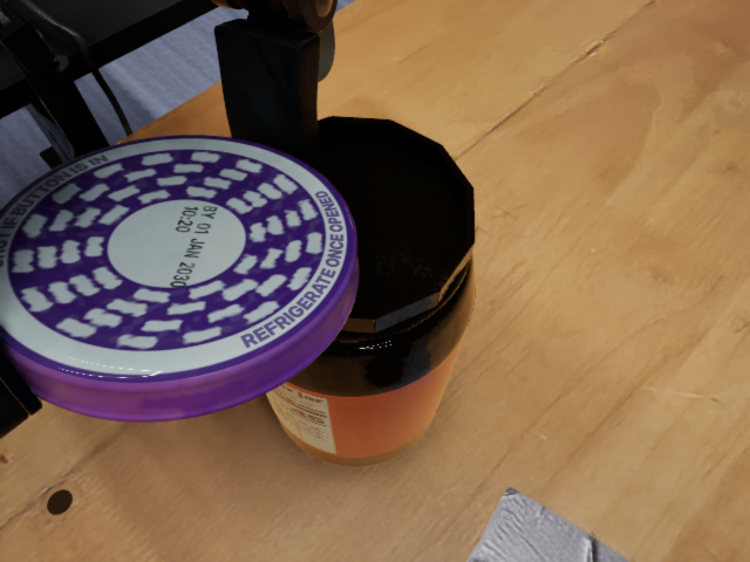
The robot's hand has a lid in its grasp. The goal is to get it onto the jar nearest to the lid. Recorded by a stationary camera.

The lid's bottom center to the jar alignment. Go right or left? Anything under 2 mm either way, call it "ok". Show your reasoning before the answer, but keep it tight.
Bottom at (184, 267), jar at (349, 206)
Gap along the axis ≈ 14.0 mm
Pushed straight on, it lands at (203, 301)
Its miss has a component of 164.9 px left
Scale that way ≈ 4.48 px/mm
Offset = 164.9 / 4.48 = 36.8 mm
Final answer: Right
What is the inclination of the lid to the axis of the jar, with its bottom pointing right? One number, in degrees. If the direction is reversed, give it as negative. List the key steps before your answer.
Bottom at (184, 267)
10 mm back along its center line: (175, 227)
If it were straight, that would be at (168, 237)
The difference has a component of 8.1 px right
At about 5.83 px/mm, that's 8.1 / 5.83 = 1.4 mm
Its top leans asin(1.4 / 10) = 8° that way, so its bottom points left
Final answer: -8
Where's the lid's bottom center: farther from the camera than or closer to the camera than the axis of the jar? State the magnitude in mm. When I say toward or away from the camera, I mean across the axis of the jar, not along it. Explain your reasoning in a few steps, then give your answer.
Bottom at (184, 267), jar at (349, 206)
Gap along the axis ≈ 14.0 mm
Pushed straight on, it lands at (203, 301)
Its miss has a component of 58.9 px closer to the camera
Scale that way ≈ 3.68 px/mm
Offset = 58.9 / 3.68 = 16.0 mm
Final answer: Closer, 16.0 mm
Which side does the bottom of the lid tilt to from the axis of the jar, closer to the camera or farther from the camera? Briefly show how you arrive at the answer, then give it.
Bottom at (184, 267)
10 mm back along its center line: (175, 227)
If it were straight, that would be at (168, 237)
The difference has a component of 9.2 px farther from the camera
At about 4.49 px/mm, that's 9.2 / 4.49 = 2.0 mm
Its top leans asin(2.0 / 10) = 12° that way, so its bottom points closer to the camera
Final answer: Closer
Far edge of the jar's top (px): (320, 117)
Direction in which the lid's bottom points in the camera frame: [-0.09, 0.69, 0.72]
